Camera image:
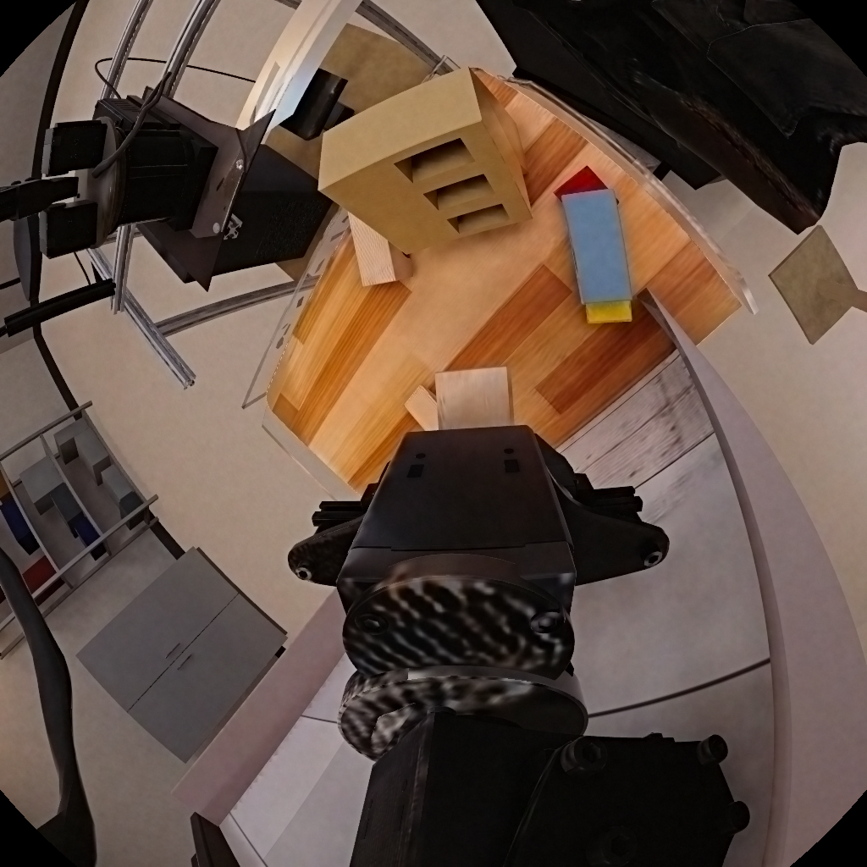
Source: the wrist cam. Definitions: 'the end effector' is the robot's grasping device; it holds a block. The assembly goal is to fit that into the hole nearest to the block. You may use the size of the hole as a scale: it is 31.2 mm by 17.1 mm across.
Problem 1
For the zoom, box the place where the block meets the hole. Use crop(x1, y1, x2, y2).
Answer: crop(240, 70, 640, 470)
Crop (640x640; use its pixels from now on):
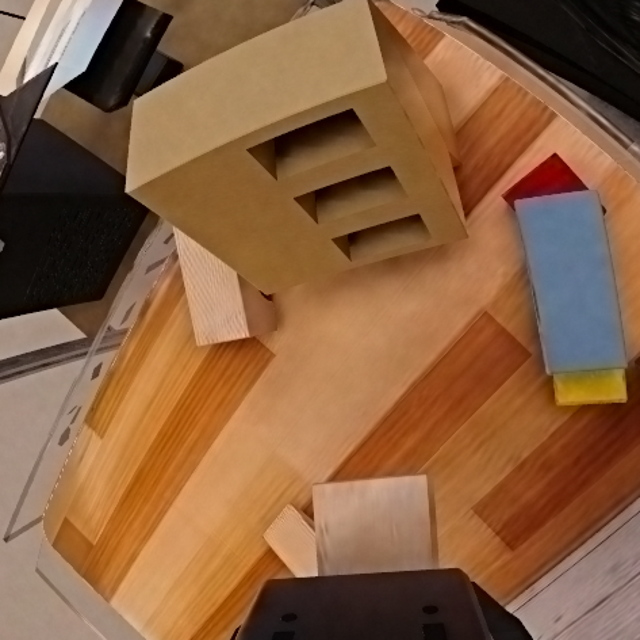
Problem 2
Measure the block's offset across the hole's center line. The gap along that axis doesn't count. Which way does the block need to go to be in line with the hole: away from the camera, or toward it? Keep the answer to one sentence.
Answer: It needs to go away from the camera.
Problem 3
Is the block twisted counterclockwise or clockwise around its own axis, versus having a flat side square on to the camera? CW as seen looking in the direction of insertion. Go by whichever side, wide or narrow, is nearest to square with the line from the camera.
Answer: counterclockwise
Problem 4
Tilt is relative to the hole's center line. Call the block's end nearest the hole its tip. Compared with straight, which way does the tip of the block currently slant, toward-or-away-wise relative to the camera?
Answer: Toward the camera
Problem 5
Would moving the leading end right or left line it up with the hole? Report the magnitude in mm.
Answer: 3 mm right
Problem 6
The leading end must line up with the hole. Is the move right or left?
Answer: right
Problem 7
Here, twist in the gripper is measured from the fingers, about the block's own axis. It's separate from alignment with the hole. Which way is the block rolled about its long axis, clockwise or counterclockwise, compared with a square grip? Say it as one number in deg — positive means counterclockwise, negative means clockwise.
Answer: 11
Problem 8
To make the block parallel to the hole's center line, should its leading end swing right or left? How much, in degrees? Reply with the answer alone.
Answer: 1° left
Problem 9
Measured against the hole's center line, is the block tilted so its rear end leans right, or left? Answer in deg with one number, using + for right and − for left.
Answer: -1
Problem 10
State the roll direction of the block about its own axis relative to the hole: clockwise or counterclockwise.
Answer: clockwise
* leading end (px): (374, 479)
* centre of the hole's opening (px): (351, 196)
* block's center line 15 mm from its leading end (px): (378, 538)
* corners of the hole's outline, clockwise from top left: (292, 198), (389, 165), (409, 197), (317, 225)
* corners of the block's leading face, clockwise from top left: (311, 482), (426, 471), (433, 476), (328, 486)
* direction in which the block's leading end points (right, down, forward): [-0.07, -0.99, -0.07]
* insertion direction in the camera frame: [-0.08, -1.00, 0.06]
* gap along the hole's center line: 90 mm
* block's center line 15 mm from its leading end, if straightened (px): (379, 538)
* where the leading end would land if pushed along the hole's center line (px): (341, 192)
